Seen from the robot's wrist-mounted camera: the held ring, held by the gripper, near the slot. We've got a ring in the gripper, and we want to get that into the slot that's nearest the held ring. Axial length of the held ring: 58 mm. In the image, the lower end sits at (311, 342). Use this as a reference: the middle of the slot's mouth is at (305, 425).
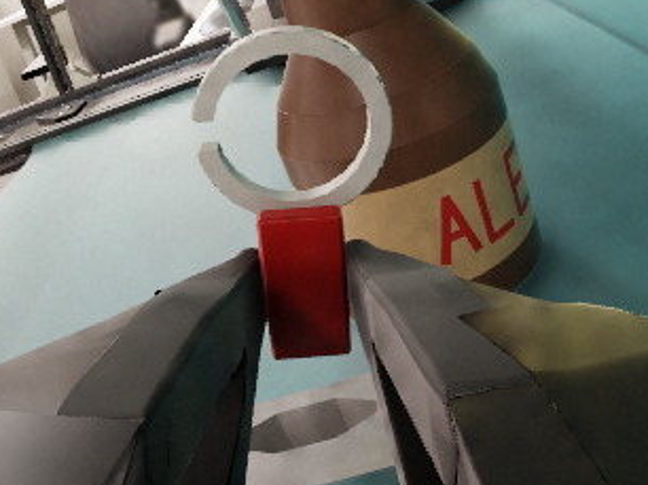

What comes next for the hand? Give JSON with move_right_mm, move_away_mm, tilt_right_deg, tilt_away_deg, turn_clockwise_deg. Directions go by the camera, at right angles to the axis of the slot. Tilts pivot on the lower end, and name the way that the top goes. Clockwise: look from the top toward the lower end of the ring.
{"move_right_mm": -7.6, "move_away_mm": 2.2, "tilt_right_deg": -14, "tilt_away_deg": 6, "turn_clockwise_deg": 0}

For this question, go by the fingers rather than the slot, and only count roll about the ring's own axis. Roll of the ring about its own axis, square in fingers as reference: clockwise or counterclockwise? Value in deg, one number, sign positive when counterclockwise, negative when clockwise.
0

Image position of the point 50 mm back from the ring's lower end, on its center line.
(287, 77)

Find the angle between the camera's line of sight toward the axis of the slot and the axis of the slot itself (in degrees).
52°

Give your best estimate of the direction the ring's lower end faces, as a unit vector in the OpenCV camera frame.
[0.07, 0.95, 0.31]

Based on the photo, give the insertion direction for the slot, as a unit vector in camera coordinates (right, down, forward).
[0.33, 0.90, 0.27]

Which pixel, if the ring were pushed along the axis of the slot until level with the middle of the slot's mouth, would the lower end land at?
(344, 415)

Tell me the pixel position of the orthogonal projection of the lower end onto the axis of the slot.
(270, 353)
